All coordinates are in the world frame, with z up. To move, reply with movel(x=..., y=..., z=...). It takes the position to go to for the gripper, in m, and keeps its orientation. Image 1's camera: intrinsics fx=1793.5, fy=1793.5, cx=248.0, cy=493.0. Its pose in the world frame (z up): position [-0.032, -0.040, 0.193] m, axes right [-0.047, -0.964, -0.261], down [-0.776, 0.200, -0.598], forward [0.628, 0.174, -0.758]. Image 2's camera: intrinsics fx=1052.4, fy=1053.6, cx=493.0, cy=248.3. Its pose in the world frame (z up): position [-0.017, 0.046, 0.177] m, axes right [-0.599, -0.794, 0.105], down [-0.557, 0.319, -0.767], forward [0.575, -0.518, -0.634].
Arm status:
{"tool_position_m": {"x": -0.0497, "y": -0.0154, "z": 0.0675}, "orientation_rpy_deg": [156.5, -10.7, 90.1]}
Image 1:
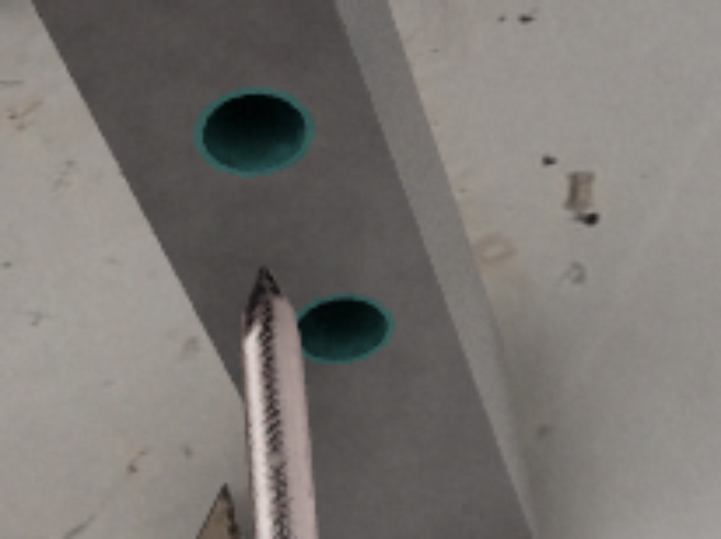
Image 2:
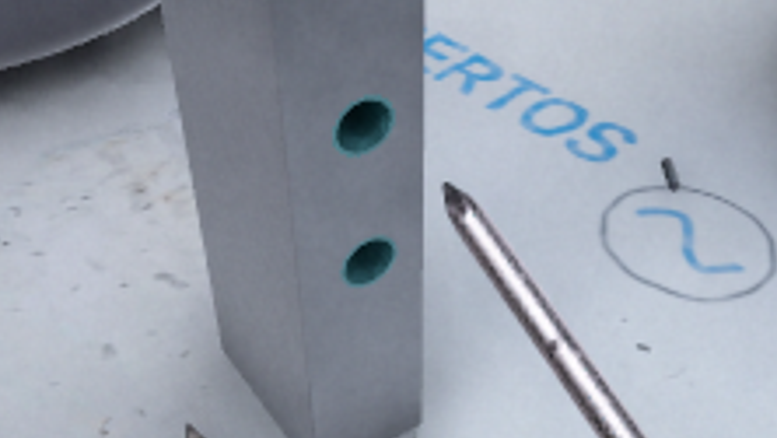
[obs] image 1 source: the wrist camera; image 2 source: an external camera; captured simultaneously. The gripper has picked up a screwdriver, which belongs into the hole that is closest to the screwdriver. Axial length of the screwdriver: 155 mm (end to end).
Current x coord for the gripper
-0.0497 m
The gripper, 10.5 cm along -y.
movel(x=-0.0497, y=-0.1204, z=0.0675)
